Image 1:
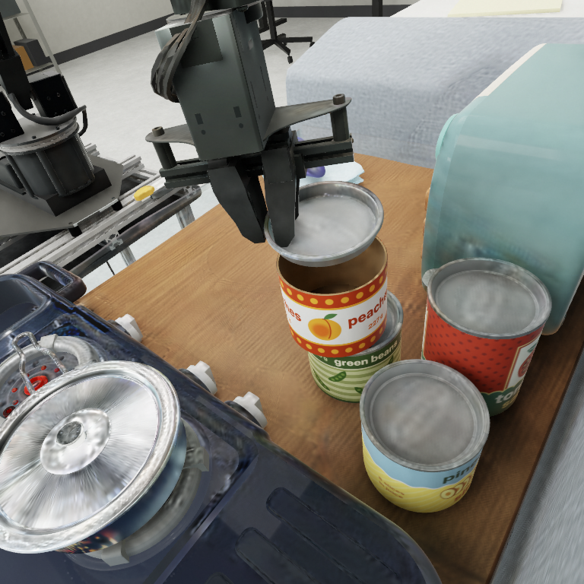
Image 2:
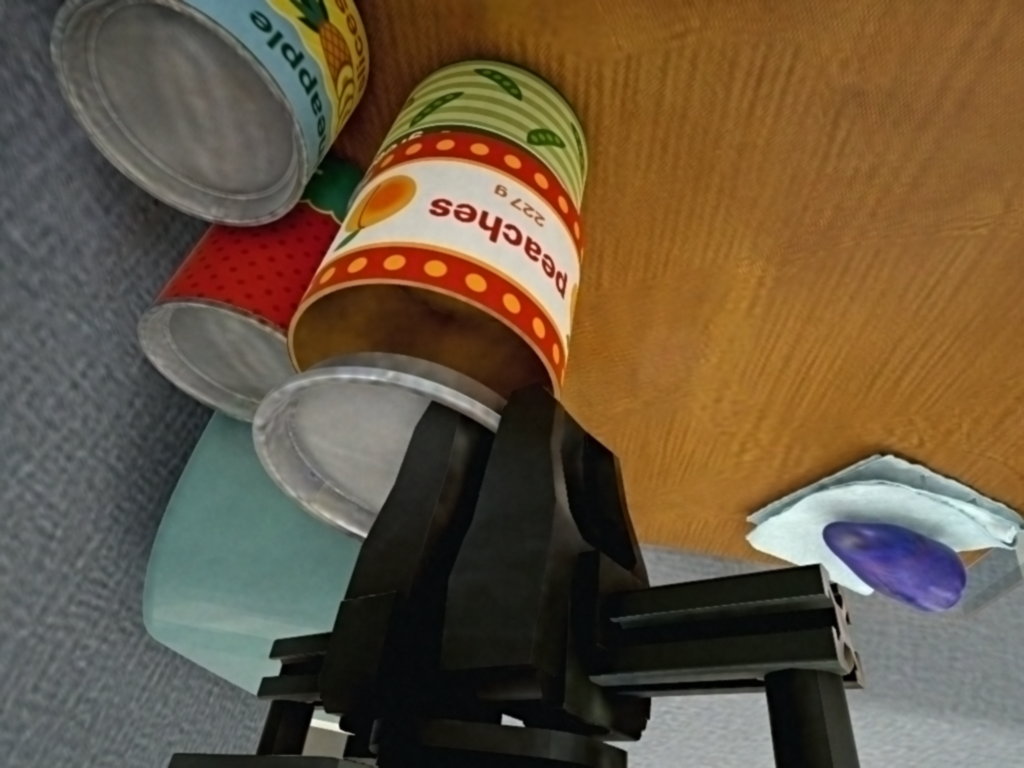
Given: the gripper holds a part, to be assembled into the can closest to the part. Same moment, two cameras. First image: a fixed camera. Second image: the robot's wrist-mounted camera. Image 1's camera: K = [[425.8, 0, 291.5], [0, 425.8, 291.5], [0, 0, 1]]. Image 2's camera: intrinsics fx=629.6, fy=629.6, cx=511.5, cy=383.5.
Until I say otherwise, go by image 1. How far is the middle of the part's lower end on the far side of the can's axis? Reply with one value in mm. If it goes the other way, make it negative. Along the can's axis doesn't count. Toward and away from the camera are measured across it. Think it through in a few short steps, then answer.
Image 1: leading end at [324, 229], can at [330, 257]
Image 2: leading end at [417, 452], can at [423, 382]
Let g be the gap along the axis, d the offset away from image 1's camera, and s the offset to the right in image 1
s ≈ -2.0 mm
In image 1 it looks 16.4 mm out along the axis: 0.78 g + 0.62 d = 16.4
In image 2 it looks 3.7 mm across the axis (right is positive): 0.86 d - 0.5 s = 3.7
Solving: g = 18.5 mm, d = 3.1 mm
=> 3.1
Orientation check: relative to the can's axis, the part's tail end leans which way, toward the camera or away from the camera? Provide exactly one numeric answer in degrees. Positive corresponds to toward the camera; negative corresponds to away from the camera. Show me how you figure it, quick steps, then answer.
If it were straight, the part would be seen about 55° from end-on
It's seen about 50° from end-on
Its tail end leans 55 - 50 = 5° toward the camera, so its leading end points away from the camera
=> 5
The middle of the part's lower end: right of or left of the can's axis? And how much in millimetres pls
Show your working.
Leading end at [324, 229], can at [330, 257]
Gap along the axis ≈ 18.5 mm
Pushed straight in, it lands at [327, 254]
Its miss has a component of 3.4 px left
Scale that way ≈ 1.69 px/mm
Offset = 3.4 / 1.69 = 2.0 mm
=> Left, 2.0 mm
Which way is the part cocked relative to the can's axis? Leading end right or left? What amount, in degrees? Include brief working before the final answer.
Leading end at [324, 229]
10 mm back along its center line: [321, 215]
If it were straight, that would be at [322, 214]
The difference has a component of 0.8 px left
At about 1.82 px/mm, that's 0.8 / 1.82 = 0.4 mm
Its tail end leans asin(0.4 / 10) = 2° that way, so its leading end points right
=> Right, 2°
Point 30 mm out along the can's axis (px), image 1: [326, 214]
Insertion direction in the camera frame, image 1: [0.14, 0.72, 0.68]
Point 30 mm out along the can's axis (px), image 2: [385, 493]
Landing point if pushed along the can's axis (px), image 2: [438, 386]
